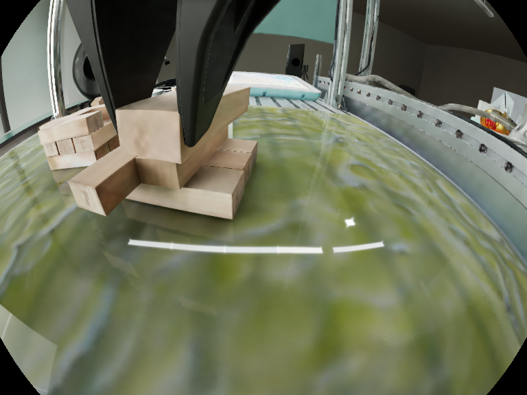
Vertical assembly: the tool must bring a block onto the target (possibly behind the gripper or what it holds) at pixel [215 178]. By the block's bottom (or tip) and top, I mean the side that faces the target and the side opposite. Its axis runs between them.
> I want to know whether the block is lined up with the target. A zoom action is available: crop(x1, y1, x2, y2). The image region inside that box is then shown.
crop(80, 80, 260, 260)
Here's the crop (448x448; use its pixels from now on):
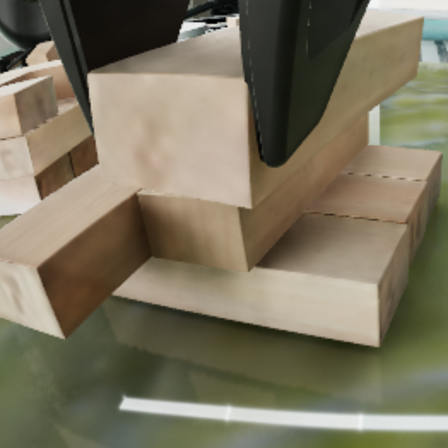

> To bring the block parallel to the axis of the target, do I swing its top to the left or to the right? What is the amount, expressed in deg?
left, 4 degrees

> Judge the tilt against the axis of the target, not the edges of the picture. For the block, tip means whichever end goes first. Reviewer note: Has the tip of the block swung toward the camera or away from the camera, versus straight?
The tip has swung 2° away from the camera.

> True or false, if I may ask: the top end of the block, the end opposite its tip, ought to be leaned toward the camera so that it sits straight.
False

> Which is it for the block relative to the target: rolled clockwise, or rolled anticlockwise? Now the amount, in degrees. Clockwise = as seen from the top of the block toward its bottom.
clockwise, 1 degree
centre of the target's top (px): (336, 243)
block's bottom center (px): (300, 108)
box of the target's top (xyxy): [253, 210, 412, 287]
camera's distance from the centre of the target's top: 10.4 cm
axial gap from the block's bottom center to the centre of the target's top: 28 mm
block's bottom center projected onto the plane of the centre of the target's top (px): (309, 245)
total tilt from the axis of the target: 4 degrees
